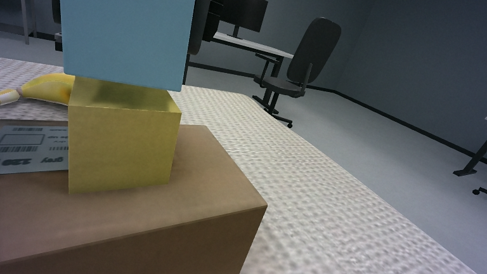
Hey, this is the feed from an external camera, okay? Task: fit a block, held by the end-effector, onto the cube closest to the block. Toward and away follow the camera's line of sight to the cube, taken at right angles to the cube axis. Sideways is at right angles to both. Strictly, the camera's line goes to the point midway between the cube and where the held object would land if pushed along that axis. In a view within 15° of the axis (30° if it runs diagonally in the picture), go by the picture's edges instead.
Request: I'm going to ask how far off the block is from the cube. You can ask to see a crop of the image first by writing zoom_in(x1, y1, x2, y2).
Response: zoom_in(0, 0, 250, 250)
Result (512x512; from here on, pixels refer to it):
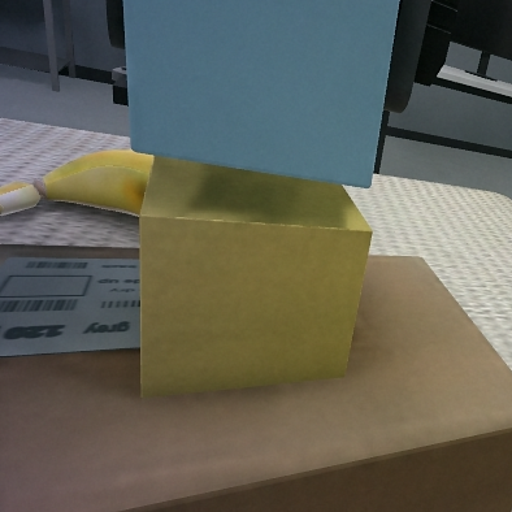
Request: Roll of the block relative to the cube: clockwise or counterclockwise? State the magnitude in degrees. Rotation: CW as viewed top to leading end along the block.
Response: 10 degrees clockwise
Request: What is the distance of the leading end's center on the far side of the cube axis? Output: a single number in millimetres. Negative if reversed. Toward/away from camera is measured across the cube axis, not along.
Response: -1.9
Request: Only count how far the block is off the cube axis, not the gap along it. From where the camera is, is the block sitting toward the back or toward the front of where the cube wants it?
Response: front
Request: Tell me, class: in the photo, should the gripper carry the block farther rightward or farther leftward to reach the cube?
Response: It should carry it farther leftward.
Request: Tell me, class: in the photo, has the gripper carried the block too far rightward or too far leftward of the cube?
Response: It has carried it too far rightward.
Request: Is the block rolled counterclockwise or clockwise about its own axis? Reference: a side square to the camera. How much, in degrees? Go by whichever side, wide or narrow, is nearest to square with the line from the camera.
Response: 3 degrees clockwise
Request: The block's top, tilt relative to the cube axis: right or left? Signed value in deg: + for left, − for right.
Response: 1
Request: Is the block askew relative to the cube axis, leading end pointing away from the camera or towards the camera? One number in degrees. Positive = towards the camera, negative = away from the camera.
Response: 1
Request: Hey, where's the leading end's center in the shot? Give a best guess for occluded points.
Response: (269, 148)
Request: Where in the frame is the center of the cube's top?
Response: (259, 187)
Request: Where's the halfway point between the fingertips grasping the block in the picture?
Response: (274, 38)
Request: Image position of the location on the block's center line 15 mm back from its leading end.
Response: (275, 61)
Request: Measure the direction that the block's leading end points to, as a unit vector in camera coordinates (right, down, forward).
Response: [-0.25, 0.88, 0.40]
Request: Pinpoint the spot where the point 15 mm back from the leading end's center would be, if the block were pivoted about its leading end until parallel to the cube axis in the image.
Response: (276, 62)
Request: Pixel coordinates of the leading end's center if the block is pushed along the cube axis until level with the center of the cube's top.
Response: (266, 191)
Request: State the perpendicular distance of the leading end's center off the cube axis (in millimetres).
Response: 2.2
